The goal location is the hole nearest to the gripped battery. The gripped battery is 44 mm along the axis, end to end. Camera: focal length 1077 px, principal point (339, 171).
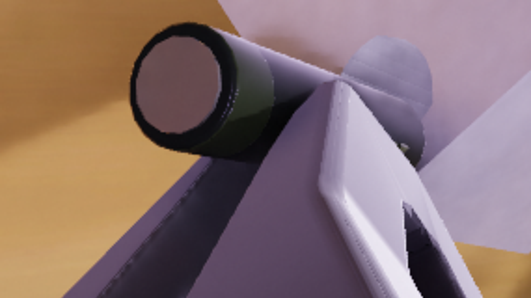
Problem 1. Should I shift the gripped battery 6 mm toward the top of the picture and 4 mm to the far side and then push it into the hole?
Not yet. Swing the gripped battery's rear end 8° to the far side, pivoting on its leading end. Then make that move, and slide it straight in.
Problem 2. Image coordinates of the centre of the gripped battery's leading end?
(388, 142)
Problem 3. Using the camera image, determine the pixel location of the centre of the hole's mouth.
(384, 90)
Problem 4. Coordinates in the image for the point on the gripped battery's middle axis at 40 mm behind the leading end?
(202, 91)
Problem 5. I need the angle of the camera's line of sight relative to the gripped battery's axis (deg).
23°
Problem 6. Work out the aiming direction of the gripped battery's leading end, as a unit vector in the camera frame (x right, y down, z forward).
[0.42, 0.08, 0.90]
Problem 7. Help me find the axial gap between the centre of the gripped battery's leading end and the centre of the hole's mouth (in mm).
2 mm
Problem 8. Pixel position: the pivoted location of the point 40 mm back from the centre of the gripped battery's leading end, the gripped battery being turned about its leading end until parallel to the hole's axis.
(153, 69)
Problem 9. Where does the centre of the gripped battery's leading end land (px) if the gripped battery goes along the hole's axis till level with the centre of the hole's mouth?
(395, 144)
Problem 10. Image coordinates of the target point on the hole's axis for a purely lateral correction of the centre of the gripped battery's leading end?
(377, 87)
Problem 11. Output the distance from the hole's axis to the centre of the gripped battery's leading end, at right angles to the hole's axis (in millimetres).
7 mm
